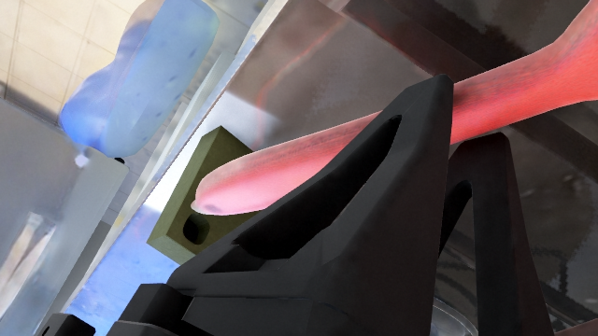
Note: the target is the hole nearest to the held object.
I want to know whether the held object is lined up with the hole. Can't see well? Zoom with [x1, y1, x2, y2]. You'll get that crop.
[120, 160, 220, 260]
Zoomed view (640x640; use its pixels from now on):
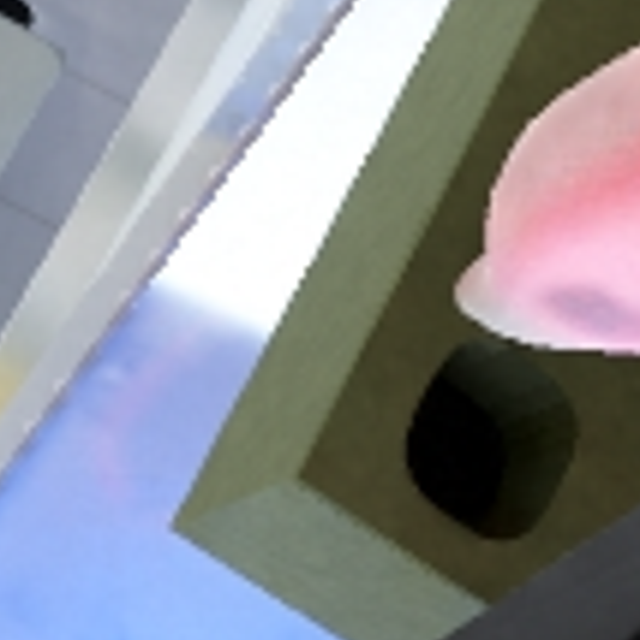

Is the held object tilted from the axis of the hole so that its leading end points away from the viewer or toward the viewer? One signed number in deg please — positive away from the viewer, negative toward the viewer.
6.8

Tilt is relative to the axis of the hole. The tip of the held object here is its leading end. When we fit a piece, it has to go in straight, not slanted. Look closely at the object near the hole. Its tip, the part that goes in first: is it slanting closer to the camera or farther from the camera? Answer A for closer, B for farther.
B

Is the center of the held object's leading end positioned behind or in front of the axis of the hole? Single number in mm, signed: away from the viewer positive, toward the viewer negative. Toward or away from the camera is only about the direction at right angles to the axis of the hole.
-2.5

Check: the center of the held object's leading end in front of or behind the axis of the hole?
in front

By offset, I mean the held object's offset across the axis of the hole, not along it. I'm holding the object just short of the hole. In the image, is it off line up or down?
up

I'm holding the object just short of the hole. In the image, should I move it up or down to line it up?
down
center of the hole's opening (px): (492, 439)
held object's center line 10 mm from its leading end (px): (548, 271)
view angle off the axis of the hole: 33.8 deg
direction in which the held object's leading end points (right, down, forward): [-0.58, 0.21, 0.79]
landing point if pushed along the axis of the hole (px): (414, 324)
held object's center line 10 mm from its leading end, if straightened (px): (559, 260)
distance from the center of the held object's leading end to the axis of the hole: 10.5 mm
